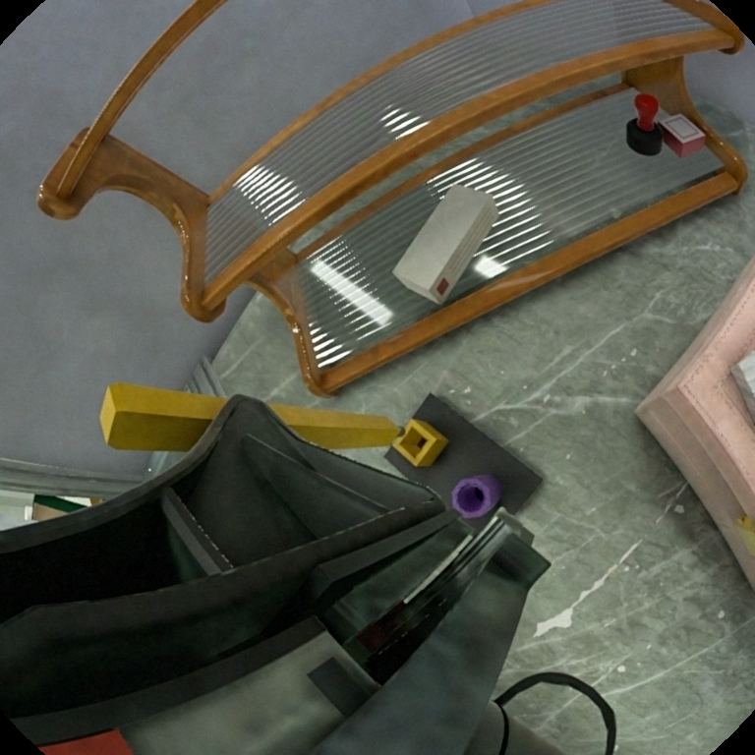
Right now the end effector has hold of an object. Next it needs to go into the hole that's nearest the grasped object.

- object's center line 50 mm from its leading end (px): (365, 430)
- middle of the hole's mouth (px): (413, 442)
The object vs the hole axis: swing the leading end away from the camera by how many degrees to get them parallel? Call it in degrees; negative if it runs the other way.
-1
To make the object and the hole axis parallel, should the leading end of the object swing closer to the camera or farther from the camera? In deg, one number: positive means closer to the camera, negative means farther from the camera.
1
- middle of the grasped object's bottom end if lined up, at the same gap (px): (401, 441)
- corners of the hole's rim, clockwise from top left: (412, 426), (428, 440), (415, 458), (399, 444)
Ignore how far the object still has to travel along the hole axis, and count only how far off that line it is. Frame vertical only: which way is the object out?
Toward the top
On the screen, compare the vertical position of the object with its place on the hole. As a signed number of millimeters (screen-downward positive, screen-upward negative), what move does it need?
+6.6 mm
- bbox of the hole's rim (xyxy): [399, 426, 428, 458]
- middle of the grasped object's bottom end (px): (402, 431)
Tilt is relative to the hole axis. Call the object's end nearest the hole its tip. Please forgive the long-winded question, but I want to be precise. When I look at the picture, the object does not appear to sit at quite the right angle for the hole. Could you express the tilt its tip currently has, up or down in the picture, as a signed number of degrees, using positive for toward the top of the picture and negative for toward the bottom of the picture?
+4°
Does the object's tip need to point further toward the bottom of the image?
Yes
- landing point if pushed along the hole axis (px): (414, 433)
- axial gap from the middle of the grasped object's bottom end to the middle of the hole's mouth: 21.7 mm
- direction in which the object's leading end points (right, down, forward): [0.49, 0.14, 0.86]
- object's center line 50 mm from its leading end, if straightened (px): (364, 425)
